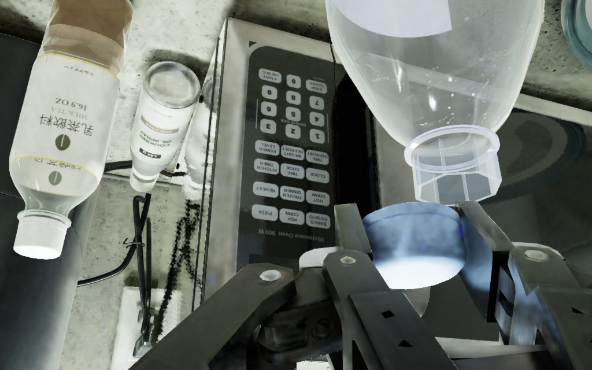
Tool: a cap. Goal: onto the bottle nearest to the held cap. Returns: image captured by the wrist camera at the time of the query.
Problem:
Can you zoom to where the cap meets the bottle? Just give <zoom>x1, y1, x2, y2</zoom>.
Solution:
<zoom>240, 60, 550, 370</zoom>
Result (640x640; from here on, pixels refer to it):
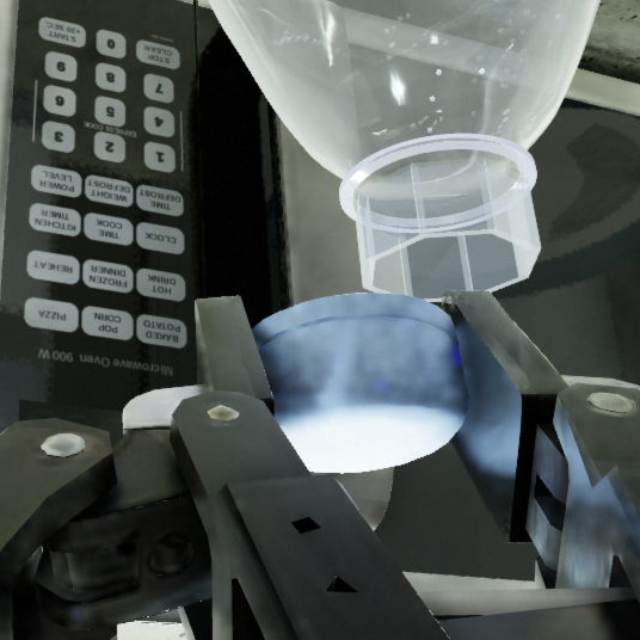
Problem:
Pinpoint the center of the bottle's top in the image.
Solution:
(448, 269)
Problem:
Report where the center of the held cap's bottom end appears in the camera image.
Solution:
(344, 343)
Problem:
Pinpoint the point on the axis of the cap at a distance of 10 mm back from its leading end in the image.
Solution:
(353, 403)
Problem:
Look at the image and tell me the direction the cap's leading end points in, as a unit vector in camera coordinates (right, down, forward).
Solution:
[-0.02, -0.85, 0.53]
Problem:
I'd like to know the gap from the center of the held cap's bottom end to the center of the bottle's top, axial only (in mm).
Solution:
10.8
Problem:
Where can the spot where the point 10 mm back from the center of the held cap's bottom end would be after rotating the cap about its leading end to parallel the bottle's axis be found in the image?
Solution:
(350, 406)
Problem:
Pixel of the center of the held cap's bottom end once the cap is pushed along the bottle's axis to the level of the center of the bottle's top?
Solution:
(338, 279)
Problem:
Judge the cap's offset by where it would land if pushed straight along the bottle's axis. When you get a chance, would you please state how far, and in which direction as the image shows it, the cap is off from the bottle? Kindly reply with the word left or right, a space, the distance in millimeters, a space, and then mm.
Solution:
left 16.6 mm
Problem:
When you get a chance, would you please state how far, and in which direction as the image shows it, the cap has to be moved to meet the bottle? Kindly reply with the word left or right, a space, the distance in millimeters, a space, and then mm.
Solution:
right 16.6 mm
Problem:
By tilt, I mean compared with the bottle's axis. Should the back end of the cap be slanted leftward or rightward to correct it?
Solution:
It should be slanted leftward.
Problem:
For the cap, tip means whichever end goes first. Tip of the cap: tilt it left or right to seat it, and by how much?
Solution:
Right by 3°
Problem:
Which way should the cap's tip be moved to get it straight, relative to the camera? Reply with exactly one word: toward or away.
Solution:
toward
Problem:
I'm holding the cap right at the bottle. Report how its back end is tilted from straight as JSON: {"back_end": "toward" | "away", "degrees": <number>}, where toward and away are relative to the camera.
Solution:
{"back_end": "toward", "degrees": 6}
